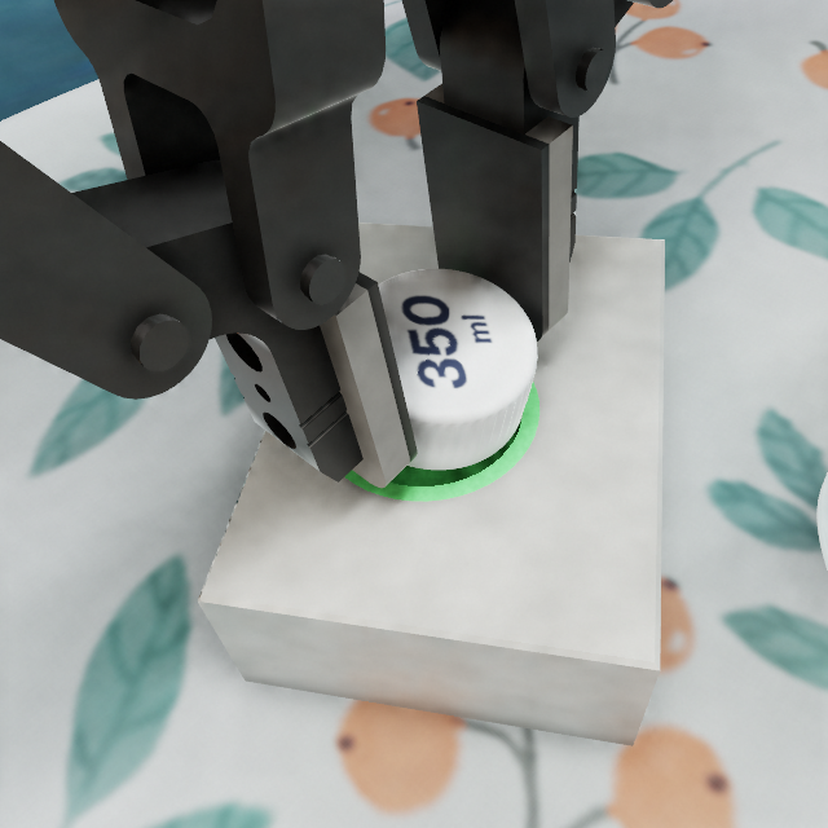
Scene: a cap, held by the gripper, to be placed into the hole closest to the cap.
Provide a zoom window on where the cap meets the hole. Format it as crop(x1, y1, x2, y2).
crop(230, 170, 650, 590)
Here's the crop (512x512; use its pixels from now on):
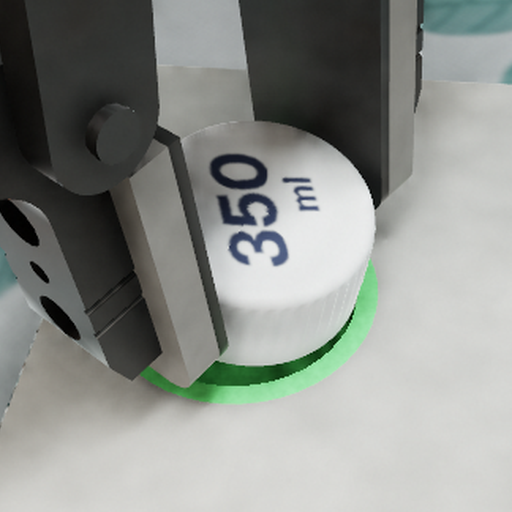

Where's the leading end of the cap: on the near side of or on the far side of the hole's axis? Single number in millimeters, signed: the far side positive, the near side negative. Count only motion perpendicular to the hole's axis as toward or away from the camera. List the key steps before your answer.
Lower end at [249, 271], hole at [239, 289]
Gap along the axis ≈ 5.0 mm
Pushed straight in, it lands at [251, 295]
Its miss has a component of 6.3 px to the near side
Scale that way ≈ 5.48 px/mm
Offset = 6.3 / 5.48 = 1.1 mm
Answer: -1.1

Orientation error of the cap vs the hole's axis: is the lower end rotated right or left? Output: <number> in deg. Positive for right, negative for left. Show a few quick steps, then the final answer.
Lower end at [249, 271]
10 mm back along its center line: [255, 226]
If it were straight, that would be at [244, 219]
The difference has a component of 10.1 px right
At about 7.9 px/mm, that's 10.1 / 7.9 = 1.3 mm
Its rear end leans asin(1.3 / 10) = 7° that way, so its lower end points left
Answer: -7

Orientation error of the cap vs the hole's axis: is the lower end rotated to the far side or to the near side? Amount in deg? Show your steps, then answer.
Lower end at [249, 271]
10 mm back along its center line: [255, 226]
If it were straight, that would be at [244, 219]
The difference has a component of 7.4 px to the near side
At about 5.65 px/mm, that's 7.4 / 5.65 = 1.3 mm
Its rear end leans asin(1.3 / 10) = 7° that way, so its lower end points to the far side
Answer: 7 deg to the far side
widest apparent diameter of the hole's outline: 235 px
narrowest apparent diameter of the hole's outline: 178 px
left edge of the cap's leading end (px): [138, 274]
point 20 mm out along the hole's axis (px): [228, 186]
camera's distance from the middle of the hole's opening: 14.1 cm
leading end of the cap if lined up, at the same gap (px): [236, 265]
